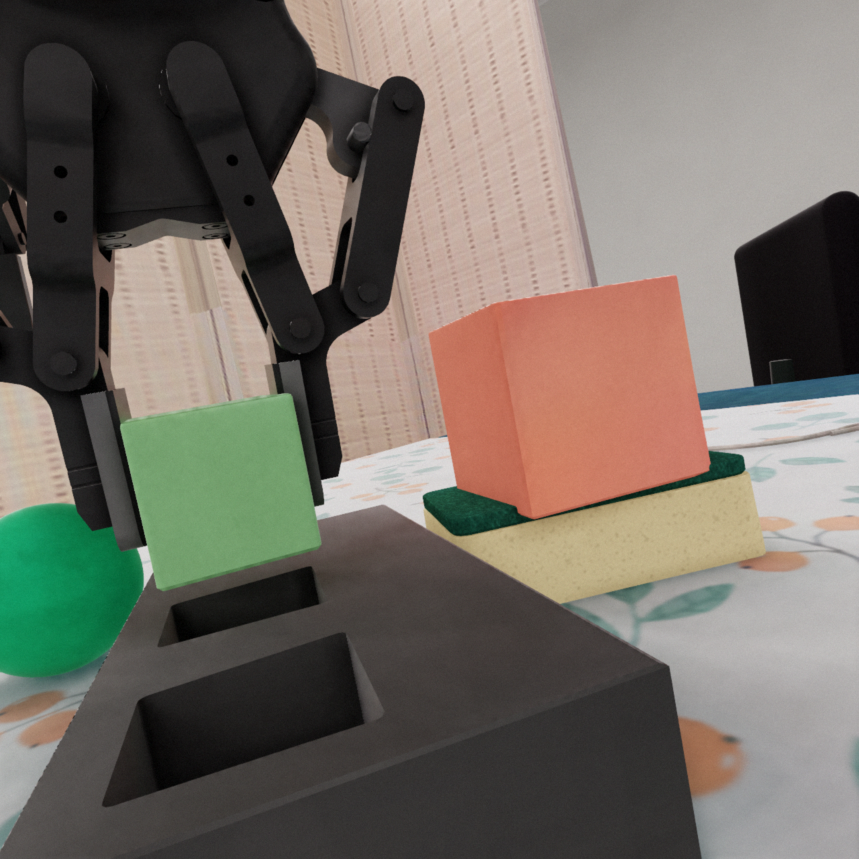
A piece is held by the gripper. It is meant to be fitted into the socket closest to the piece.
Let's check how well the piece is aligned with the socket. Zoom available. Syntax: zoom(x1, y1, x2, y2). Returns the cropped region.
zoom(120, 330, 530, 740)
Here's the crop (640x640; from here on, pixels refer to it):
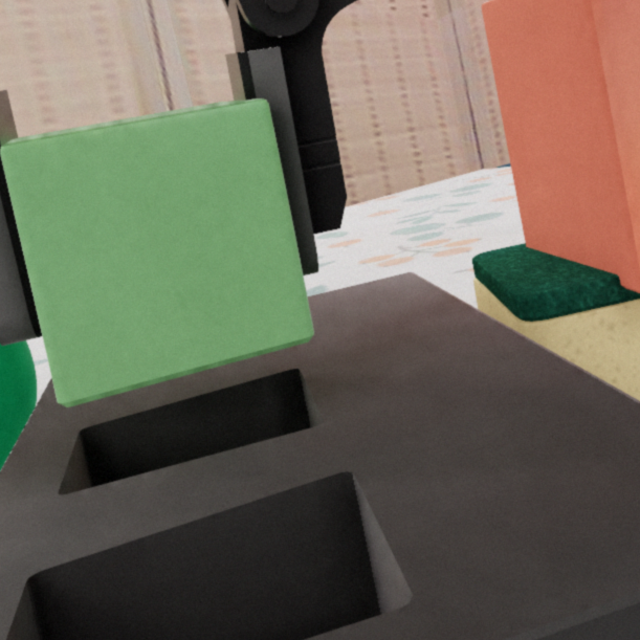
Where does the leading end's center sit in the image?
(180, 347)
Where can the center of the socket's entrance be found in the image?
(195, 423)
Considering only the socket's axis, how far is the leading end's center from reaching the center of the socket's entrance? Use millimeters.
12.4 mm
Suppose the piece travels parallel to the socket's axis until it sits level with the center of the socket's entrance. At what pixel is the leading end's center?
(195, 420)
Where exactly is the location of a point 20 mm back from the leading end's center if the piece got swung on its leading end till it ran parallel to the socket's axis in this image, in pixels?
(154, 228)
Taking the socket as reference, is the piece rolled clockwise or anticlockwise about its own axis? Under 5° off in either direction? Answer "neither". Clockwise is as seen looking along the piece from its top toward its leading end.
Anticlockwise
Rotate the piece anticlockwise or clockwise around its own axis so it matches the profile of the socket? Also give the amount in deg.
6° clockwise
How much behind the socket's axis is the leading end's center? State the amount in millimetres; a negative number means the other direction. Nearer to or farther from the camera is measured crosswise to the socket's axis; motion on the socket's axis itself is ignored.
1.8
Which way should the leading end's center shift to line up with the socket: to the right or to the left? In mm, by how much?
0.2 mm left
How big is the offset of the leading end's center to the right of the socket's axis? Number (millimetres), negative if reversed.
0.2
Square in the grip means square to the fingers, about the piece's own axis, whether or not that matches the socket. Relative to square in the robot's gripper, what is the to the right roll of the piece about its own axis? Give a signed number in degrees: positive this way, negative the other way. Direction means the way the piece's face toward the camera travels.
5
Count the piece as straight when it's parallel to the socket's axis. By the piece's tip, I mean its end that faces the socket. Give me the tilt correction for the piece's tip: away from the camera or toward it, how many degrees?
Toward the camera, 3°
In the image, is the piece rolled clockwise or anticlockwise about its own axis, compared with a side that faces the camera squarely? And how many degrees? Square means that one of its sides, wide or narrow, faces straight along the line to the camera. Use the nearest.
4° anticlockwise
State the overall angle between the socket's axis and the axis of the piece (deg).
3
